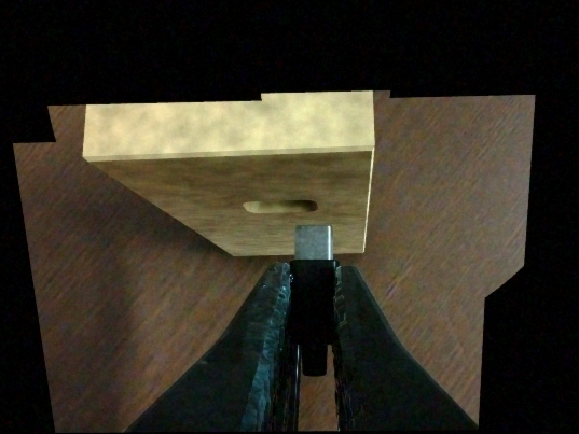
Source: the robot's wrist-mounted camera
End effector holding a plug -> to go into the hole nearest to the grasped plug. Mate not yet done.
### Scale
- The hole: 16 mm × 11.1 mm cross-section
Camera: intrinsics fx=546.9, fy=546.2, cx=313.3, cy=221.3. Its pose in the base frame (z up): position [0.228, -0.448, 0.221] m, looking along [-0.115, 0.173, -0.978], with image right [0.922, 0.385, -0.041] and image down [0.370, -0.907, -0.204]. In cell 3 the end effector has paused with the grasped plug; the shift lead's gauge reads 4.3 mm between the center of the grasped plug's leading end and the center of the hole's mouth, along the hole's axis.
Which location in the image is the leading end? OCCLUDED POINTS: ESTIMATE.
[313, 225]

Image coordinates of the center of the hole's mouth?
[281, 207]

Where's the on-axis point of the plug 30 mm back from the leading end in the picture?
[314, 367]

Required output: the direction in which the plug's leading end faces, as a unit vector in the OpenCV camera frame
[-0.01, -0.99, 0.13]

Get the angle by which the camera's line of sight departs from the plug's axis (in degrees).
83 degrees

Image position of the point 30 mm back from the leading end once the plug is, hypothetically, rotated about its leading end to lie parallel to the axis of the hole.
[315, 368]

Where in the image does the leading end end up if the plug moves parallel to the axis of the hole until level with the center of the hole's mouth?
[313, 206]

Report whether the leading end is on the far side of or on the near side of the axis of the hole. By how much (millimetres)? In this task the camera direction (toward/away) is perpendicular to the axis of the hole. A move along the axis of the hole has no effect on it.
Near side, 1 mm

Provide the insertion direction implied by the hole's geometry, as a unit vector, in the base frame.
[-0.40, 0.92, 0.00]

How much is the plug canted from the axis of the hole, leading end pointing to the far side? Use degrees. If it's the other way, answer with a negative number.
-4

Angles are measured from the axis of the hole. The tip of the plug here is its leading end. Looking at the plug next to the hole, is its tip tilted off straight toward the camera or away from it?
Its tip is tilted off toward the camera.

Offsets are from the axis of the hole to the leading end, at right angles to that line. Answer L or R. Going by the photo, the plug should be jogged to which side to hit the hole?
L

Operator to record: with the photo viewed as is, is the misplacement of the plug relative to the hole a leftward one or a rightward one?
Rightward

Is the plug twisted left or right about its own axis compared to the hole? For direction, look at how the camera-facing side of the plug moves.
Right

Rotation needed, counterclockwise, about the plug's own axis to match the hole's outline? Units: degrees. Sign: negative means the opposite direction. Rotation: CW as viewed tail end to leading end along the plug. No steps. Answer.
7

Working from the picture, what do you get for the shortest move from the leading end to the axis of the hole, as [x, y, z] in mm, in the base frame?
[-6.5, -2.8, -0.1]

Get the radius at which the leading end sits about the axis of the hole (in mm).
7 mm

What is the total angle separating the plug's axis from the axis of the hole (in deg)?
4 degrees
